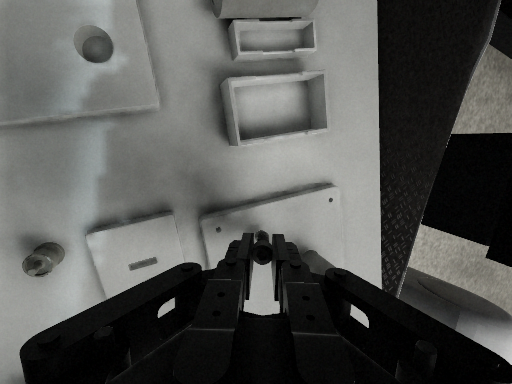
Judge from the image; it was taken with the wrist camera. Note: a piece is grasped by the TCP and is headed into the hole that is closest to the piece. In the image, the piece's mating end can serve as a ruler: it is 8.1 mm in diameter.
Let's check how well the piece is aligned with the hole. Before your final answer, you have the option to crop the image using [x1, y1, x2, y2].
[220, 170, 320, 270]
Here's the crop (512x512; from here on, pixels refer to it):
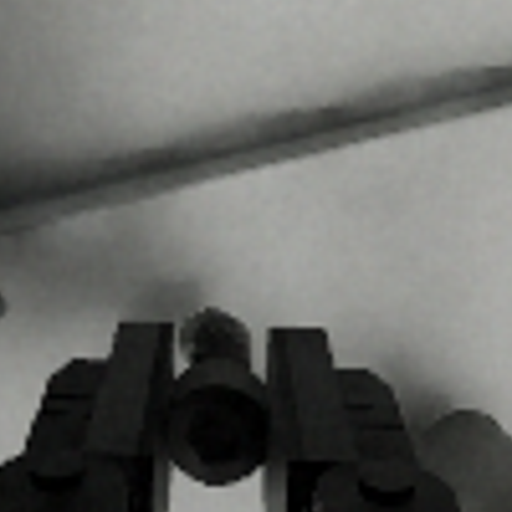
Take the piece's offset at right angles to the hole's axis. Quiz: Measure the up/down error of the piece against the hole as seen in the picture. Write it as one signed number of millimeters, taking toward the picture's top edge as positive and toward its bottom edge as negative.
+1.8 mm
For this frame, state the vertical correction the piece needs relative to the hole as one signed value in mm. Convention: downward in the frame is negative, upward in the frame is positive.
-1.8 mm
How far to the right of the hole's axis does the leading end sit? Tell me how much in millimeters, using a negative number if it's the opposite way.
-0.4
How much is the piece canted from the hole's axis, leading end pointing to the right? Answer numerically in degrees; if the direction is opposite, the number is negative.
22
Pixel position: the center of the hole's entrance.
(208, 339)
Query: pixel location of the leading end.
(222, 343)
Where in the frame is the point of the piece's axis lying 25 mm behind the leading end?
(218, 423)
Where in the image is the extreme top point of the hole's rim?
(208, 309)
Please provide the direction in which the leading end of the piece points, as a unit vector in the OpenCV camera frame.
[0.05, -0.20, 0.98]
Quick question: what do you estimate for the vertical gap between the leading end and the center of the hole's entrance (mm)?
6.4 mm
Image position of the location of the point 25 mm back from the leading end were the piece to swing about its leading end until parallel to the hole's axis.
(298, 419)
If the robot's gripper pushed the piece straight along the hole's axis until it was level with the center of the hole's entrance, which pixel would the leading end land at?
(206, 327)
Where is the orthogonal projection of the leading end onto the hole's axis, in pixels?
(224, 355)
